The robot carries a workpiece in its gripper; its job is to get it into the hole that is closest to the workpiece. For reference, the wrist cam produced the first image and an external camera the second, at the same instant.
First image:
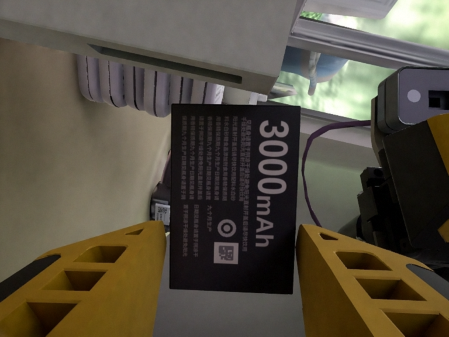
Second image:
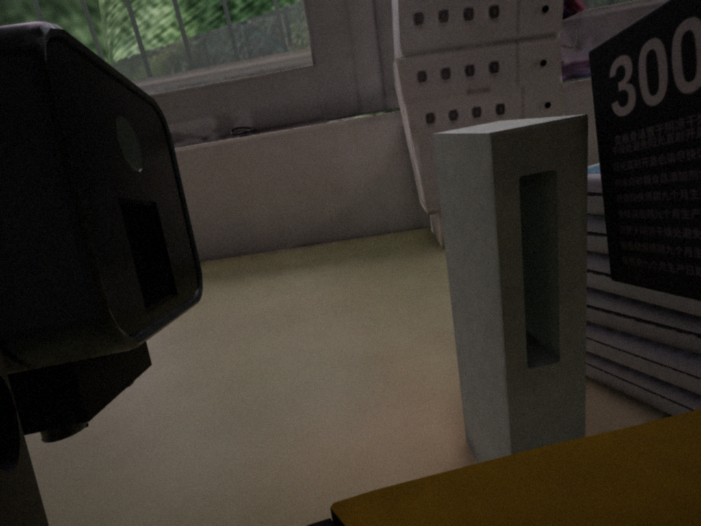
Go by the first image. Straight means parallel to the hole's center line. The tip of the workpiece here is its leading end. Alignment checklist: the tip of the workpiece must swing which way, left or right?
right
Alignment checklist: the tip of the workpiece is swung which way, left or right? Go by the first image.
left
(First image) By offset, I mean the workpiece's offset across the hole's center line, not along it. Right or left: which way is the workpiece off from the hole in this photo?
It's off to the right.
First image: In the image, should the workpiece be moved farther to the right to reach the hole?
No
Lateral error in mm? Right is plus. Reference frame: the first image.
26 mm
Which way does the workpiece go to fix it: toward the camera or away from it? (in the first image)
Toward the camera, 8 mm.
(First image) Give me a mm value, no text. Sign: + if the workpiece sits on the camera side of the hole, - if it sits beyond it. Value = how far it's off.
-8
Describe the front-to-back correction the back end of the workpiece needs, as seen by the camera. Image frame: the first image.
Leaning away from the camera
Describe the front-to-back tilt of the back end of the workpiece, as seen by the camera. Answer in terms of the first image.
Leaning toward the camera
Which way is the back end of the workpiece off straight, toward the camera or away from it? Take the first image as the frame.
Toward the camera, by 2.4°.
